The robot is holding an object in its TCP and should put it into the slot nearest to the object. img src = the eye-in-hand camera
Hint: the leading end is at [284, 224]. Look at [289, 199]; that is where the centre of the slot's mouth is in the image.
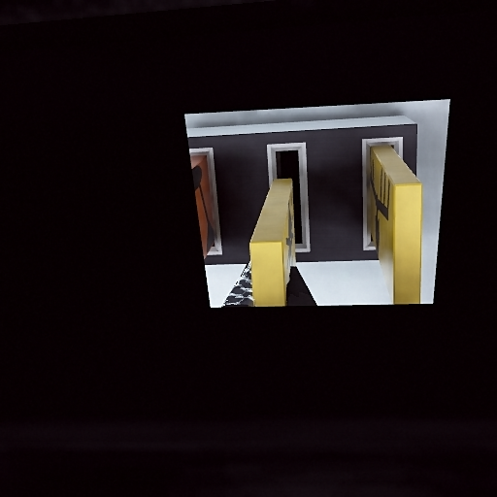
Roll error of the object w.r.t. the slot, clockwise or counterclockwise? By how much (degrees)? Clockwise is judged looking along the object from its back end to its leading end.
Clockwise, 1 degree
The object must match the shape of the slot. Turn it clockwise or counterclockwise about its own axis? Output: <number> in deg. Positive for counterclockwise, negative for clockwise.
1
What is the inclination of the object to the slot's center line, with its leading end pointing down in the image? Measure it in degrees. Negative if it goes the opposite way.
3
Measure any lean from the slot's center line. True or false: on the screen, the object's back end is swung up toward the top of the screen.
True
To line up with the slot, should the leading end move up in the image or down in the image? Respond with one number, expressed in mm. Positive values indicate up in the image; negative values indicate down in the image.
8
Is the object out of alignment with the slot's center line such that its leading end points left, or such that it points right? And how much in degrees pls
Left, 1 degree
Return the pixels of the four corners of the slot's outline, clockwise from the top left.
[271, 149], [300, 147], [305, 247], [278, 248]
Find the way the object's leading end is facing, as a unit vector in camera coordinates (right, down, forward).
[0.09, -0.26, 0.96]
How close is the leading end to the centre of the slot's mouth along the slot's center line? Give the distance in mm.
Unclear from nearly end-on: roughly 0 to 18 mm. A side view would help.
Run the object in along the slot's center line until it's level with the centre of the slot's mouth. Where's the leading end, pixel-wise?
[285, 221]
